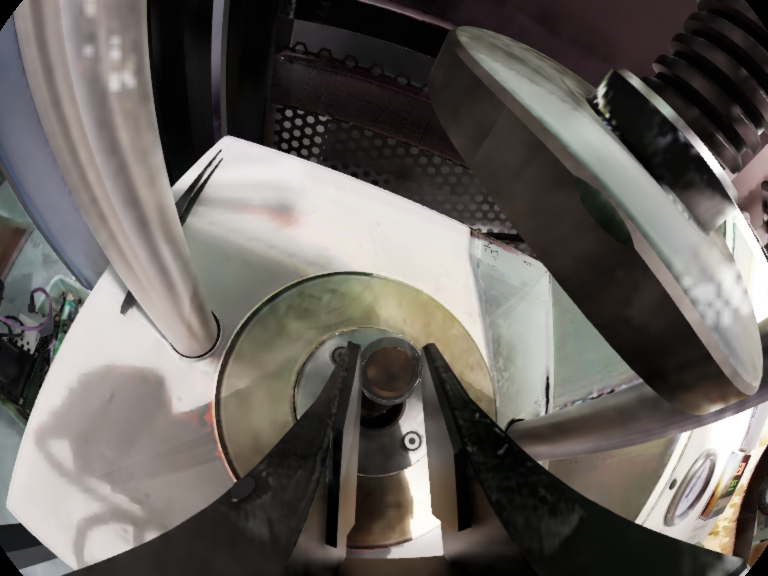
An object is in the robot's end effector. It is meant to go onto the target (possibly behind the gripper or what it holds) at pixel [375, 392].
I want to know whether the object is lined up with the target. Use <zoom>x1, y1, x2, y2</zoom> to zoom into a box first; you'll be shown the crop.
<zoom>340, 320, 450, 430</zoom>
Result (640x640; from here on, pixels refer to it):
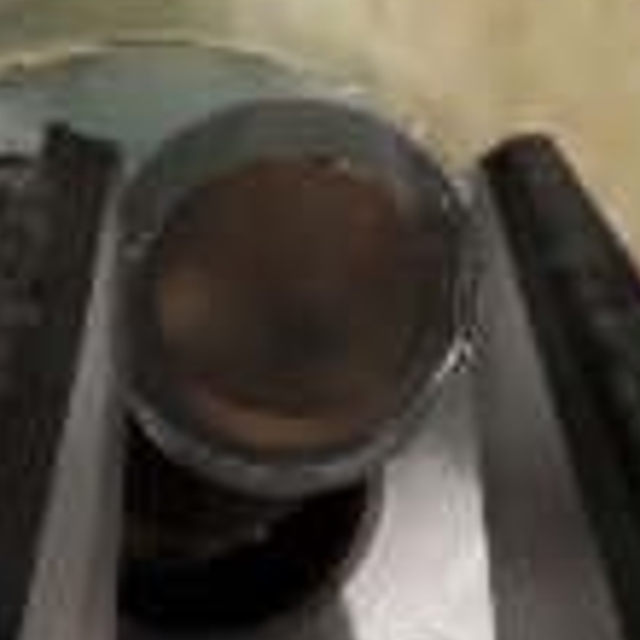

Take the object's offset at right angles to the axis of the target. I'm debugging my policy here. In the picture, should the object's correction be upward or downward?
Downward

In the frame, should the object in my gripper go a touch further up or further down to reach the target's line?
down

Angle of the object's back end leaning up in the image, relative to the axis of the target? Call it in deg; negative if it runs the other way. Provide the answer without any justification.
-4

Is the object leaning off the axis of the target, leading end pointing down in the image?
No

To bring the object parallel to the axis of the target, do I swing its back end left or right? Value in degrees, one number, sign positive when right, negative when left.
16
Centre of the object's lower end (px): (284, 326)
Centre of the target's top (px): (204, 423)
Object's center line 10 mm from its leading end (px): (288, 298)
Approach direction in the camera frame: [-0.29, 0.49, 0.82]
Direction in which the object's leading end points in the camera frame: [-0.01, 0.45, 0.89]
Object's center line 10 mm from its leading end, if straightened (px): (330, 290)
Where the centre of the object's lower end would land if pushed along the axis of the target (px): (261, 344)
